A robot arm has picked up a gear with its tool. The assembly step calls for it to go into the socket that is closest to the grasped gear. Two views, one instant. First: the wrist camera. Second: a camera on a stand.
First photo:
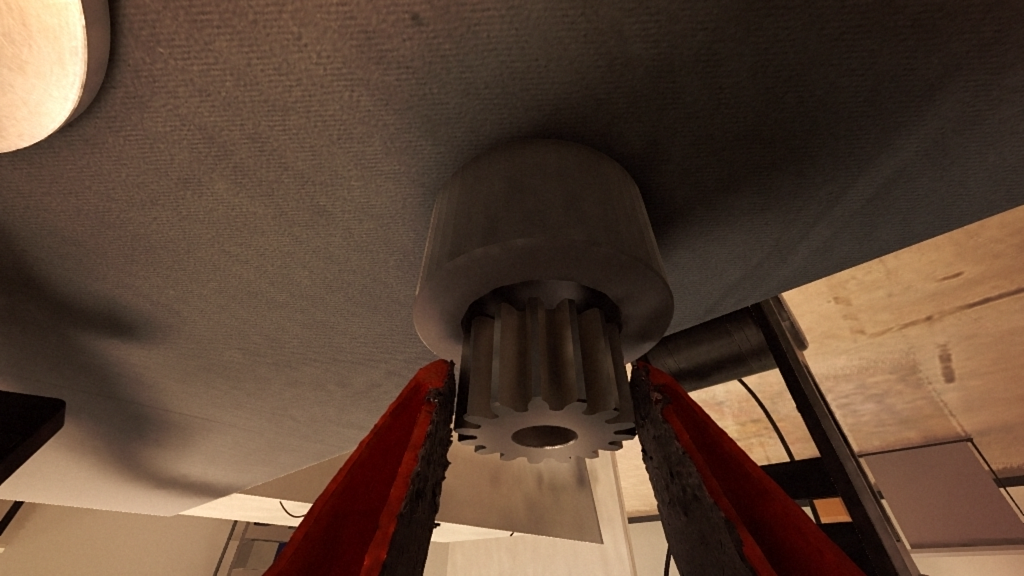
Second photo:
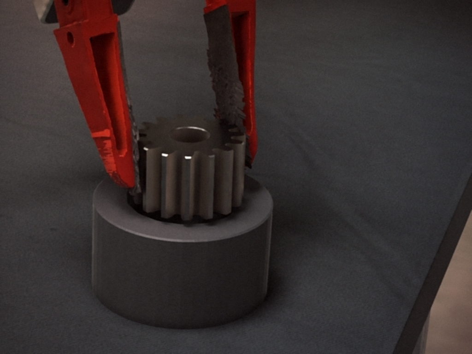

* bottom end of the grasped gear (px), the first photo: (540, 343)
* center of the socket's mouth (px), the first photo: (541, 330)
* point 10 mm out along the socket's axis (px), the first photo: (542, 363)
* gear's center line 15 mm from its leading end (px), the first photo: (542, 394)
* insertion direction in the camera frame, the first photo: [0.01, -0.78, 0.62]
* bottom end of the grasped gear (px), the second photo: (187, 196)
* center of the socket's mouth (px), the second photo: (183, 197)
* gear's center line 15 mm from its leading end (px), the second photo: (188, 160)
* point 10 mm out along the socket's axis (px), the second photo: (184, 174)
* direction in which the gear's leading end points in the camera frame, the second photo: [-0.04, 0.91, 0.41]
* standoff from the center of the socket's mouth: 2.0 mm
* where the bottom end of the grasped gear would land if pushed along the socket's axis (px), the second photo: (187, 201)
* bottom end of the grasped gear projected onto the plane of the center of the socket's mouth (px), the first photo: (540, 337)
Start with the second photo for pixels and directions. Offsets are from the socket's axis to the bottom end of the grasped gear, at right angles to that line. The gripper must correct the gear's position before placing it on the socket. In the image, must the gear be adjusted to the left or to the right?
To the left
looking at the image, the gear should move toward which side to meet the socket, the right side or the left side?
the left side
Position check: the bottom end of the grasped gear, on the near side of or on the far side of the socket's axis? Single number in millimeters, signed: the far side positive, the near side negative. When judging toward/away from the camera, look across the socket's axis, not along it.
-3.0
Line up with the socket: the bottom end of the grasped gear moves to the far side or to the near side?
far side
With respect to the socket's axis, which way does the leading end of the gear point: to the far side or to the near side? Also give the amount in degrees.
1° to the near side
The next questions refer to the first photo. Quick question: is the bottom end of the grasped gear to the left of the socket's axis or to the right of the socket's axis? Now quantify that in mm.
0.3 mm left
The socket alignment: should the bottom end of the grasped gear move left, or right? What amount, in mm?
0.3 mm right
